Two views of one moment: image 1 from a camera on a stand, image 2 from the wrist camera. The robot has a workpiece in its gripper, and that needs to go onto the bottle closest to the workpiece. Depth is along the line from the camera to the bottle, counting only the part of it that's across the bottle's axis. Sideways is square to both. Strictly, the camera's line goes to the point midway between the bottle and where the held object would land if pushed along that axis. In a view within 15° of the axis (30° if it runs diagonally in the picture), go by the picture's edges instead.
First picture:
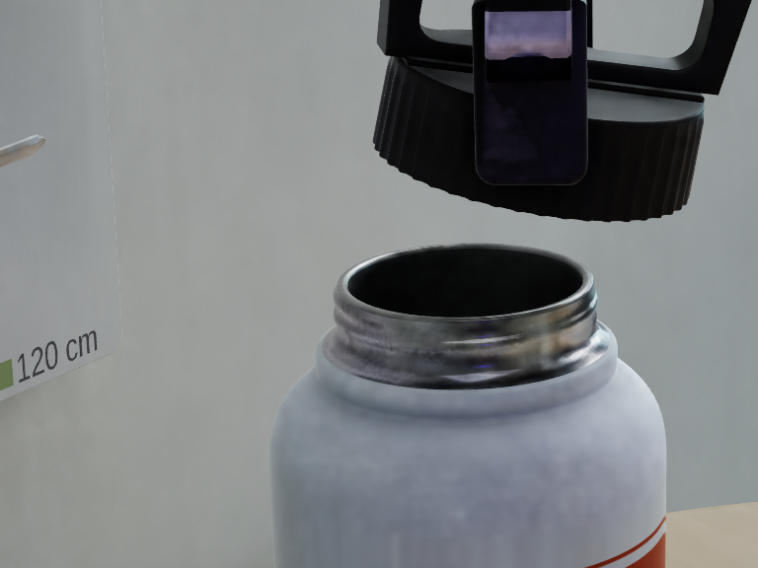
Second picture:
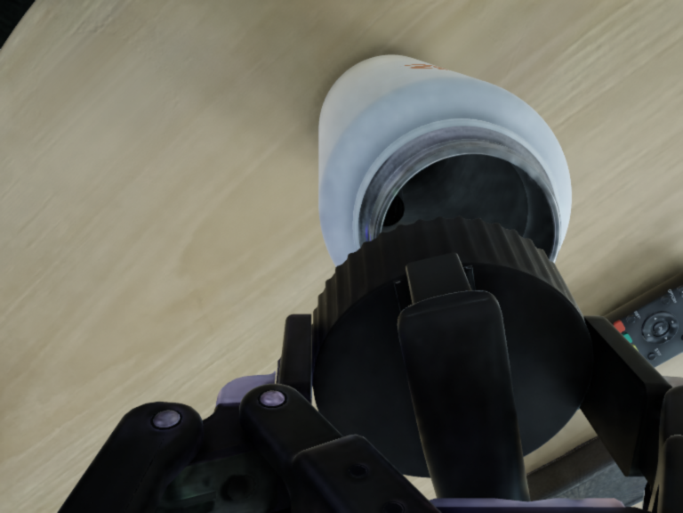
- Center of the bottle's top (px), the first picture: (464, 278)
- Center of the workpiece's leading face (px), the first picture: (530, 169)
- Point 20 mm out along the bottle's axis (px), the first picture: (463, 192)
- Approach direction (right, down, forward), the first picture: [0.03, 0.95, 0.30]
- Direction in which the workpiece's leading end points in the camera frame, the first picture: [-0.17, 0.93, 0.32]
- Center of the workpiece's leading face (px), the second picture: (439, 329)
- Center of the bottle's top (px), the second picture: (467, 241)
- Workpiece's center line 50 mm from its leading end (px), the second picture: (477, 481)
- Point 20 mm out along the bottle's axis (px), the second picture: (484, 264)
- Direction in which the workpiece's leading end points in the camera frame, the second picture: [-0.02, -0.51, 0.86]
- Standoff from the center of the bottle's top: 29 mm
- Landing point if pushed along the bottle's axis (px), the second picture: (422, 288)
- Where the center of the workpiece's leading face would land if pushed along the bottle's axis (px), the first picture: (531, 296)
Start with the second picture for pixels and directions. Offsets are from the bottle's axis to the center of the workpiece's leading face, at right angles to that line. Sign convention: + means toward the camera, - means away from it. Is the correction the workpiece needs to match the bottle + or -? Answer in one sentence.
The correction is +.
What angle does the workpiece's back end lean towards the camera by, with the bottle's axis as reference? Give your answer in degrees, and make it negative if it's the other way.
-10
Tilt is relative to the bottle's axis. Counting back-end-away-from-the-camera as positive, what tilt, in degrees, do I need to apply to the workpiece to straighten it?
-10 degrees
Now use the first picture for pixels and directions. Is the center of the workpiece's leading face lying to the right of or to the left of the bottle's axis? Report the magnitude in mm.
Right, 15 mm
